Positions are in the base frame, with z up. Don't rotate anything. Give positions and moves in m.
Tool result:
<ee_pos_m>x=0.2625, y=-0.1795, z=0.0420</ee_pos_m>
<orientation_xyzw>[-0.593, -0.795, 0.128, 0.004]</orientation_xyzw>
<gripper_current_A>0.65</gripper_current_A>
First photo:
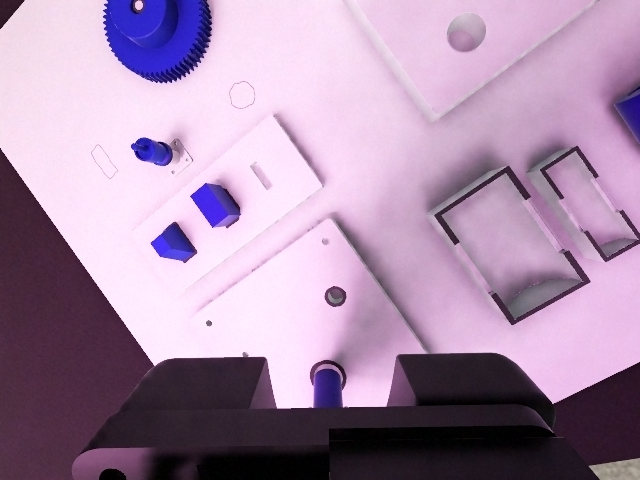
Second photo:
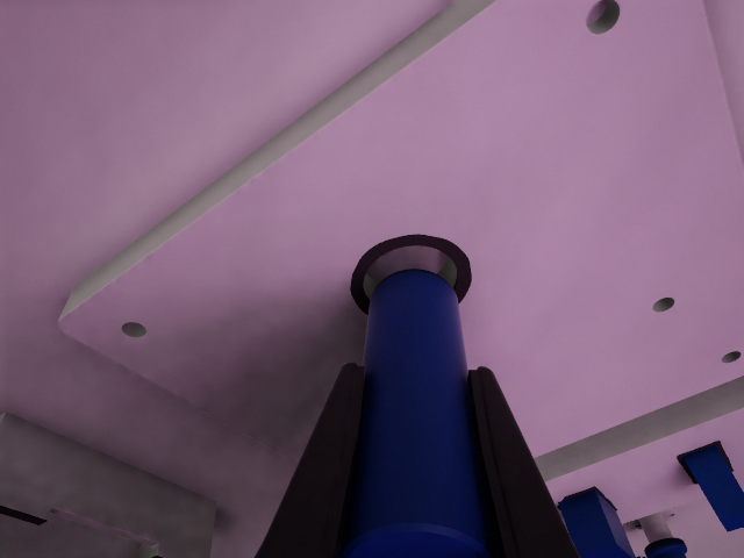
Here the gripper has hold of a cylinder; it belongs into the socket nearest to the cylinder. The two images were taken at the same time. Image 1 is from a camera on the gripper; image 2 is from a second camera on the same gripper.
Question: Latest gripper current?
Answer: 0.65 A

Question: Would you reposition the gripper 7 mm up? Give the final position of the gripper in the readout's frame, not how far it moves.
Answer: x=0.2625, y=-0.1795, z=0.0490
